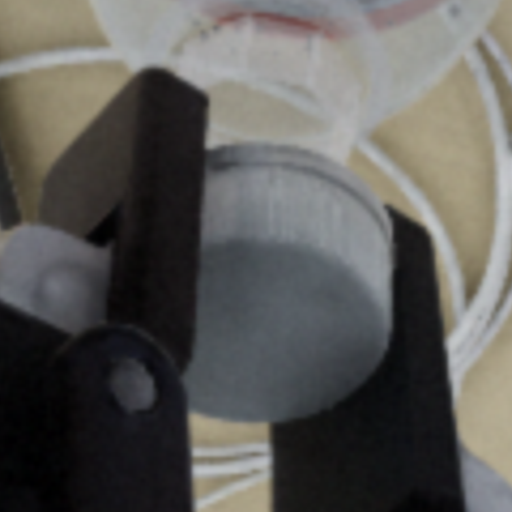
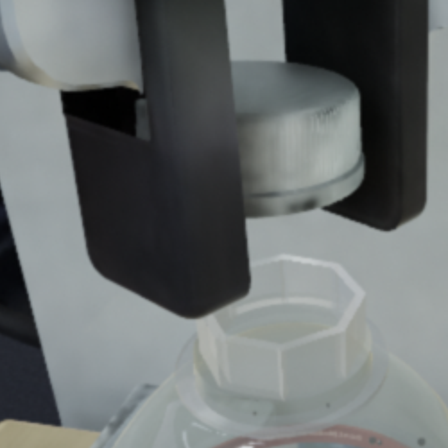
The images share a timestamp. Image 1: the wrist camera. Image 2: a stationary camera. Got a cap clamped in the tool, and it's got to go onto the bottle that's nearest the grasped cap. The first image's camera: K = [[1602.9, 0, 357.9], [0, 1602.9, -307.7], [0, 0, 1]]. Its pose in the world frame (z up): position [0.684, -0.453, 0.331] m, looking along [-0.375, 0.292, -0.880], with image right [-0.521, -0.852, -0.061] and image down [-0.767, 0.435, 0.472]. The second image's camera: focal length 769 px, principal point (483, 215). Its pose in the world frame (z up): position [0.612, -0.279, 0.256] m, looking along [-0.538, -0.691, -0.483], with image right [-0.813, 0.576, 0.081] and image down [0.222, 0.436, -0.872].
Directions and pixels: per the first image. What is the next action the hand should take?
Swing the cap's tail end 5° left, pivoting on its leading end. Shift the cap 2 mm left and 3 mm farther from the camera. Then slide it straight on.
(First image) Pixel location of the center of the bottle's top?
(257, 139)
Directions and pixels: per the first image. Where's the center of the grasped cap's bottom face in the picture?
(257, 242)
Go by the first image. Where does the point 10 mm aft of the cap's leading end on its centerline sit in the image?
(254, 319)
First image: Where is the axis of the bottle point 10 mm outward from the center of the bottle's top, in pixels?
(246, 204)
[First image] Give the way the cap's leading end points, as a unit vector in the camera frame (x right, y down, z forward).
[-0.03, -0.47, 0.88]
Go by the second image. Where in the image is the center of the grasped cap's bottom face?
(254, 174)
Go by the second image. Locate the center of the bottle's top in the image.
(281, 298)
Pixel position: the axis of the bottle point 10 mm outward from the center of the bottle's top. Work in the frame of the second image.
(278, 237)
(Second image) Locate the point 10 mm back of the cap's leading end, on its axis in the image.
(250, 100)
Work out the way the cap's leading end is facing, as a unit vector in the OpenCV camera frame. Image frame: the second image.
[-0.07, 0.91, 0.41]
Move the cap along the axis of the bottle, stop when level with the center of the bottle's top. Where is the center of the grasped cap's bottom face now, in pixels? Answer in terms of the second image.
(262, 288)
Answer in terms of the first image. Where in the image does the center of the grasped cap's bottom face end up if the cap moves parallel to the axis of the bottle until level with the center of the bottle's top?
(275, 120)
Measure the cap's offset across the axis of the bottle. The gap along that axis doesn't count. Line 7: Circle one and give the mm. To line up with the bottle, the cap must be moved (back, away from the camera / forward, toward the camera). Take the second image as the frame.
Forward, toward the camera, 3 mm
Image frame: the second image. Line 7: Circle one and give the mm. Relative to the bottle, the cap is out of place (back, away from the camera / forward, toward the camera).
Back, away from the camera, 3 mm
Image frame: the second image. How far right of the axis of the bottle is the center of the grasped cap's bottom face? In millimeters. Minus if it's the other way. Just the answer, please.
-3
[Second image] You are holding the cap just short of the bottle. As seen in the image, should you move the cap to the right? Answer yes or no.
Yes
